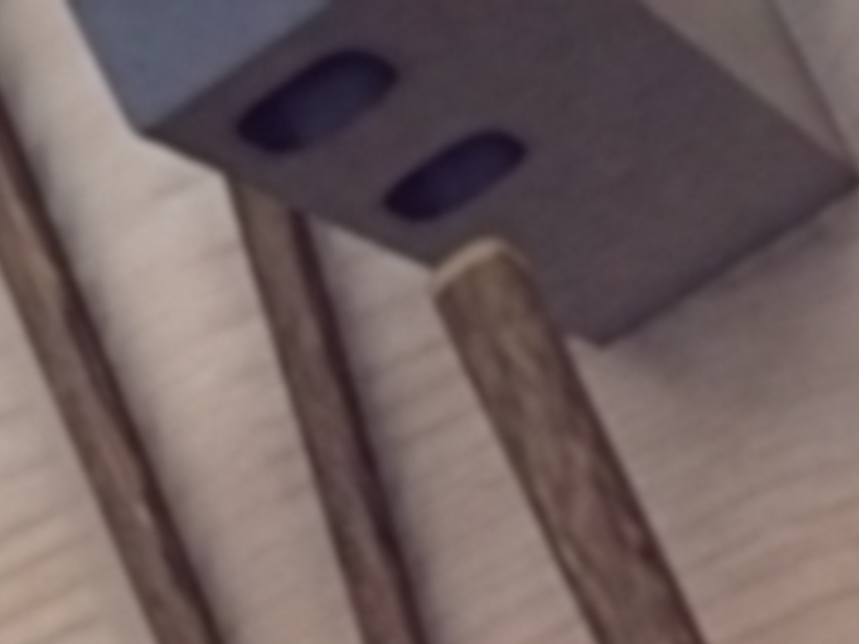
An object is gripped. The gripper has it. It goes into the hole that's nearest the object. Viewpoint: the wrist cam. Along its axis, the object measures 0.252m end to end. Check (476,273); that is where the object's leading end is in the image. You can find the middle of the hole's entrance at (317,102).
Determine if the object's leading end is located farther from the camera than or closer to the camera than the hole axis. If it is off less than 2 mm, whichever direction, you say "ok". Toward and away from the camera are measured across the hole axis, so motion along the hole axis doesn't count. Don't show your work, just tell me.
ok
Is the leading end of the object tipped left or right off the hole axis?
Right
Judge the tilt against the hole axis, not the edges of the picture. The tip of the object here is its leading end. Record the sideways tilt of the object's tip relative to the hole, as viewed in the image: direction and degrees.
Right, 2°
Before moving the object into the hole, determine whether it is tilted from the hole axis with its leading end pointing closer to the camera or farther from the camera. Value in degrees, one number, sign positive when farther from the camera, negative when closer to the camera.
+18
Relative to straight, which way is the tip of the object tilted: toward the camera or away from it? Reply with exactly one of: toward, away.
away
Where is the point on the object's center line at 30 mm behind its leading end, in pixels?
(623,587)
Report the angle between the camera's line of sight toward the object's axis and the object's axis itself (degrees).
52°
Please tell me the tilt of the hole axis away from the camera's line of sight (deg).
67°
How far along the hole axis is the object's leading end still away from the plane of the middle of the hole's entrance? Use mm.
16.9 mm
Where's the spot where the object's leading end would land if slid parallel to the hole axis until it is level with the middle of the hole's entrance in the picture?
(374,74)
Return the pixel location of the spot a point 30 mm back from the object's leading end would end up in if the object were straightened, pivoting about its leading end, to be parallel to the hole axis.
(655,628)
